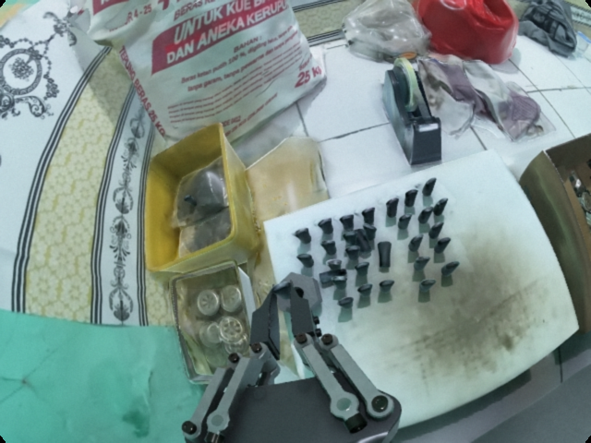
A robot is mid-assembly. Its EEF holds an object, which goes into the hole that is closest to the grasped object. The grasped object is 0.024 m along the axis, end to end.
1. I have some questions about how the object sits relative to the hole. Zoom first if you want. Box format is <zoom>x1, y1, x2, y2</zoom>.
<zoom>230, 260, 330, 360</zoom>
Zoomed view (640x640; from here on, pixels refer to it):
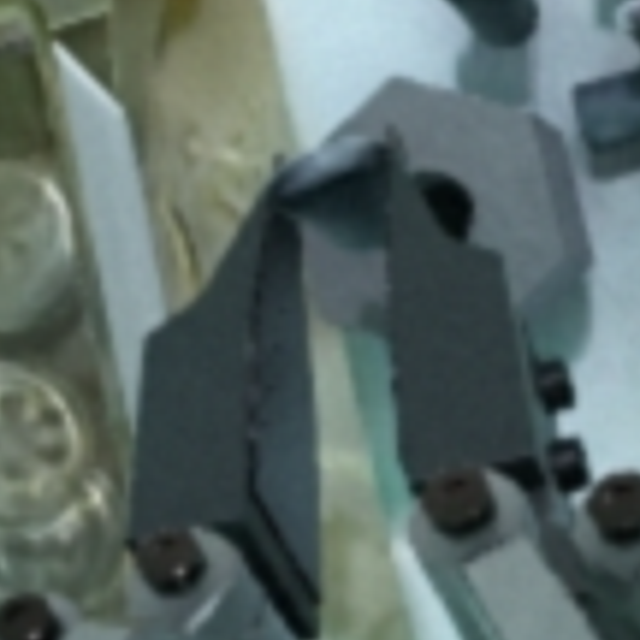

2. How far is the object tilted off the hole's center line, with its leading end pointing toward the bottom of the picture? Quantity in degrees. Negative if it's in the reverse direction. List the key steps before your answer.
Leading end at (364, 210)
20 mm back along its center line: (328, 177)
If it were straight, that would be at (313, 196)
The difference has a component of 18.2 px toward the top of the picture
At about 9.04 px/mm, that's 18.2 / 9.04 = 2.0 mm
Its tail end leans asin(2.0 / 20) = 6° that way, so its leading end points toward the bottom of the picture
So: 6

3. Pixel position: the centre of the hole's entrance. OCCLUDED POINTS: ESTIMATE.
(424, 217)

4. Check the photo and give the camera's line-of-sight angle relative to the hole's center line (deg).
15

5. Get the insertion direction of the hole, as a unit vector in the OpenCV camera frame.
[0.24, 0.34, 0.91]

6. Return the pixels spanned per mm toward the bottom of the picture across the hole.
7.3

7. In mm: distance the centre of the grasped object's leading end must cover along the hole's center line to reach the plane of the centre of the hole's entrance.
Hard to tell when looking along the axis: about 17 to 40 mm. A side view would settle it.
